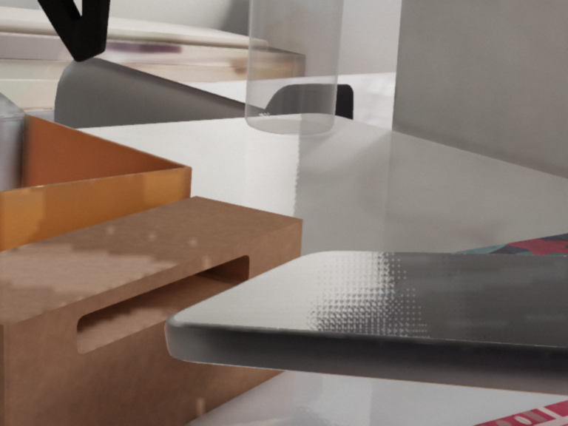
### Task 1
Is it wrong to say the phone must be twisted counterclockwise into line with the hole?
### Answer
Yes
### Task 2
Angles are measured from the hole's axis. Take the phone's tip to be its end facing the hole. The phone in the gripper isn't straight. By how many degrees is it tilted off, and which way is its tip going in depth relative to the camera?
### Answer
4.9°, tip away from the camera
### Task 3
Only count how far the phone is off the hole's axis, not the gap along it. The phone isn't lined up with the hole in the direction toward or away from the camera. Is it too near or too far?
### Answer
Too near
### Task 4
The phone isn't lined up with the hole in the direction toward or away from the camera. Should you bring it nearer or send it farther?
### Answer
Farther
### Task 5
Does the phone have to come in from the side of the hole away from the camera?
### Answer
No
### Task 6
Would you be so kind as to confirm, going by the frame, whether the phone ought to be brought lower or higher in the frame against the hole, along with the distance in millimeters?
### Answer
Lower, 5.8 mm
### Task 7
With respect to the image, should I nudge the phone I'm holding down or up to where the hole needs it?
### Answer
down
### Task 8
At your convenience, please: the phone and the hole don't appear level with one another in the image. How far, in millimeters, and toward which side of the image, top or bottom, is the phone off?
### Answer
Toward the top, 5.8 mm
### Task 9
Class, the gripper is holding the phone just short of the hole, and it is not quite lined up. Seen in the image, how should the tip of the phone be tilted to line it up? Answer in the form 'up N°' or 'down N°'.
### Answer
up 9.7°
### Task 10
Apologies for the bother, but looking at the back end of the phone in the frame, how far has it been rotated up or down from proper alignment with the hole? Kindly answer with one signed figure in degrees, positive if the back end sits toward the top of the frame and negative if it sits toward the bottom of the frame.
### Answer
+9.7°
